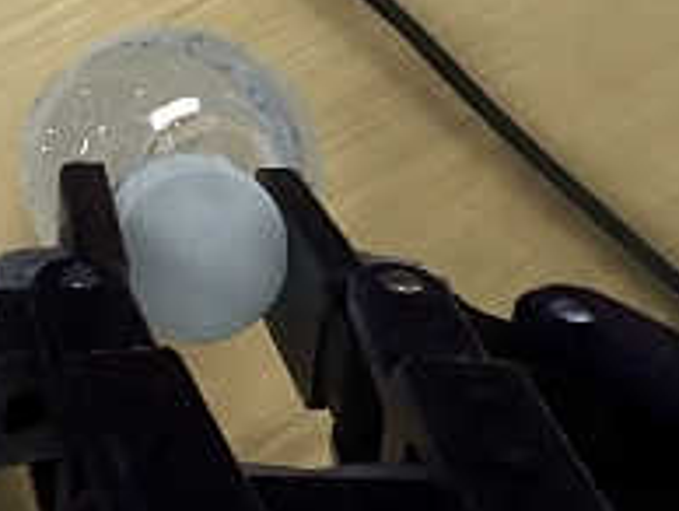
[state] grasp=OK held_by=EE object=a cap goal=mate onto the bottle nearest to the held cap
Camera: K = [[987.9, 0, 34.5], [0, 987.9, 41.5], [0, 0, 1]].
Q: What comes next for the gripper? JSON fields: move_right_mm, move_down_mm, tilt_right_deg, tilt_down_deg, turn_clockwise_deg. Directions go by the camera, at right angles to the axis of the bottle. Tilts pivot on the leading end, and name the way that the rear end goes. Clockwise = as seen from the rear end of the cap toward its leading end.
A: {"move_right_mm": 7.5, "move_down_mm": -7.8, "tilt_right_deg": 0, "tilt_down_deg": -4, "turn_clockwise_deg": 0}
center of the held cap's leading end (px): (184, 238)
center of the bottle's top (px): (219, 185)
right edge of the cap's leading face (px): (273, 237)
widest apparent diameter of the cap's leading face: 179 px
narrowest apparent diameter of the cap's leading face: 176 px
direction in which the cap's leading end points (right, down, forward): [-0.04, 0.00, 1.00]
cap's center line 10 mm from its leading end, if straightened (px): (196, 246)
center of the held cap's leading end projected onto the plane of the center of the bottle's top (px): (175, 232)
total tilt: 4°
